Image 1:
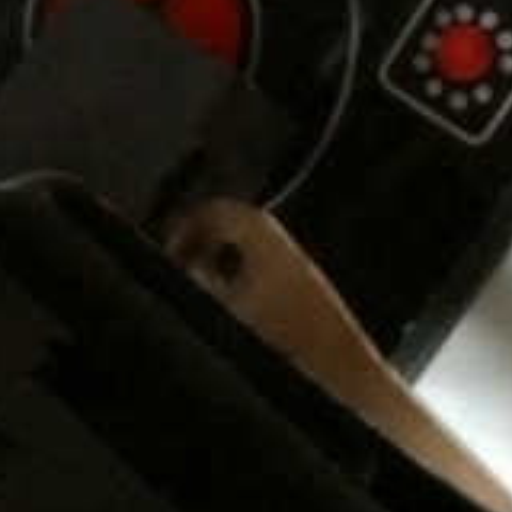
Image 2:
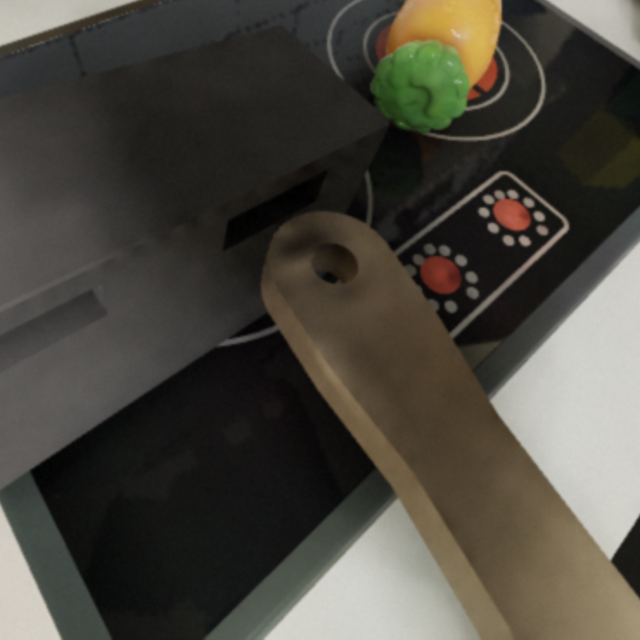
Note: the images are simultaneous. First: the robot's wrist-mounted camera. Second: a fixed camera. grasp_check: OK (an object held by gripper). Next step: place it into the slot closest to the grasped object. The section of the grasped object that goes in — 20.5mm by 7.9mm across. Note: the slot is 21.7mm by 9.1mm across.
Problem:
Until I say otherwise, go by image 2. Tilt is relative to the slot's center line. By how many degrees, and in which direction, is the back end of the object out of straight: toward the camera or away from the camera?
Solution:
8°, toward the camera
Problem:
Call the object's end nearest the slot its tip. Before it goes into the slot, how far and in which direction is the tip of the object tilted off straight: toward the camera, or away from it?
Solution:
8° away from the camera
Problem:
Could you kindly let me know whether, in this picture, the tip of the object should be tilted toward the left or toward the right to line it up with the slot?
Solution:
The tip should be tilted toward the left.
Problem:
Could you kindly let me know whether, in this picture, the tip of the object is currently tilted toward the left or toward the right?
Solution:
The tip is tilted toward the right.
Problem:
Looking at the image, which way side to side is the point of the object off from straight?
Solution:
Right
